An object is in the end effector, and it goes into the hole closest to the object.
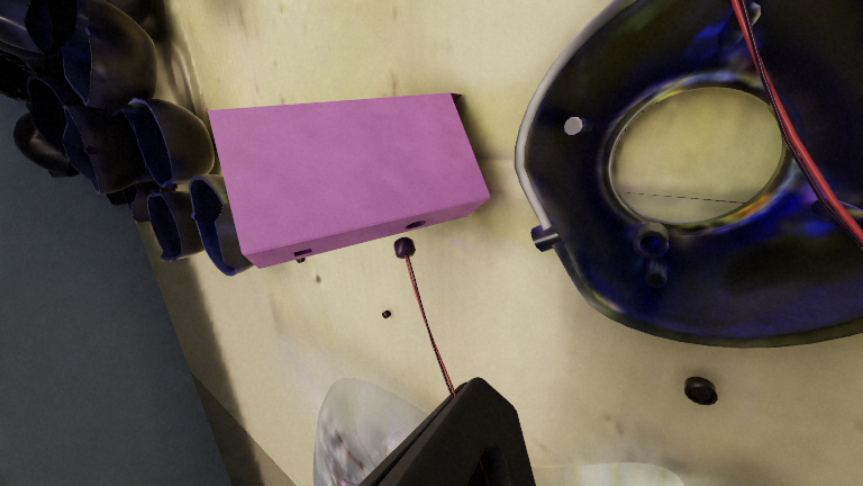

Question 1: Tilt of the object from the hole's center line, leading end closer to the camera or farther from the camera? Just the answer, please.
farther
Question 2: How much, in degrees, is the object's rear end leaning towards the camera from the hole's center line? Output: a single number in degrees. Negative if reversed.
15
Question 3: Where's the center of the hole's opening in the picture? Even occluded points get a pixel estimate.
(416, 224)
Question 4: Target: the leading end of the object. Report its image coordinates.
(402, 240)
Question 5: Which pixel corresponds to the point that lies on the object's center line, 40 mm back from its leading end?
(445, 373)
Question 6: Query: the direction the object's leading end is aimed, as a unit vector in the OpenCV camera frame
[-0.31, -0.86, 0.40]
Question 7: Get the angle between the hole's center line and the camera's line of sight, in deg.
77°
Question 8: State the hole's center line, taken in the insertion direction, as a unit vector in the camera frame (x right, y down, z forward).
[-0.32, -0.93, 0.16]
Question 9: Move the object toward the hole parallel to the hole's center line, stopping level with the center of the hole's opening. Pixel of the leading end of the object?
(399, 229)
